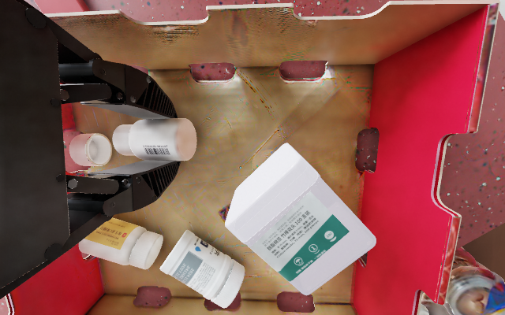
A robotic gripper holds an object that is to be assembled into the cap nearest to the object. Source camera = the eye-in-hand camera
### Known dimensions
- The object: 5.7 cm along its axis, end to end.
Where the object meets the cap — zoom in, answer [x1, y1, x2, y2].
[0, 30, 220, 250]
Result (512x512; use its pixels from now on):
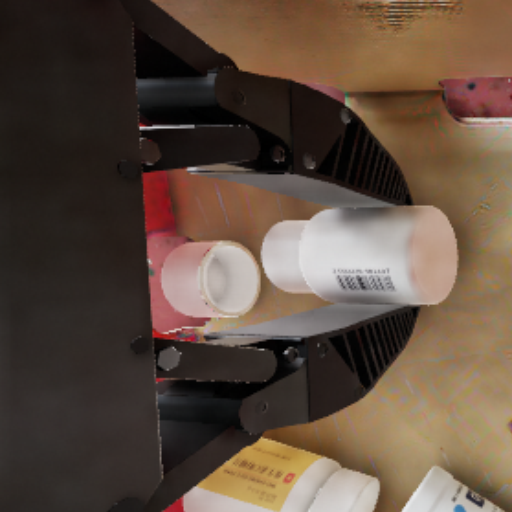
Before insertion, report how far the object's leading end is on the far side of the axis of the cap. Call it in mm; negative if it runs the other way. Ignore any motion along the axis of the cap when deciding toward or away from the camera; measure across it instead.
-12.3
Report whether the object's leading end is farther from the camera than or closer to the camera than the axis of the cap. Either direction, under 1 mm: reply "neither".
Closer
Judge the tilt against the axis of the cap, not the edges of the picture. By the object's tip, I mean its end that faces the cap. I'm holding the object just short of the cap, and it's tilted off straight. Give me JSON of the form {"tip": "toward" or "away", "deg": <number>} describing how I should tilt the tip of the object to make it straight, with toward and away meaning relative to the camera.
{"tip": "toward", "deg": 8}
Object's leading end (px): (292, 256)
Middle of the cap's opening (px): (232, 279)
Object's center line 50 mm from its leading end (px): (417, 255)
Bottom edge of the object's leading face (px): (294, 292)
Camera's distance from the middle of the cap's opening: 23.3 cm
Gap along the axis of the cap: 34.4 mm
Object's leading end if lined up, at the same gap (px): (315, 278)
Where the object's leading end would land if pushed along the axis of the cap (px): (203, 257)
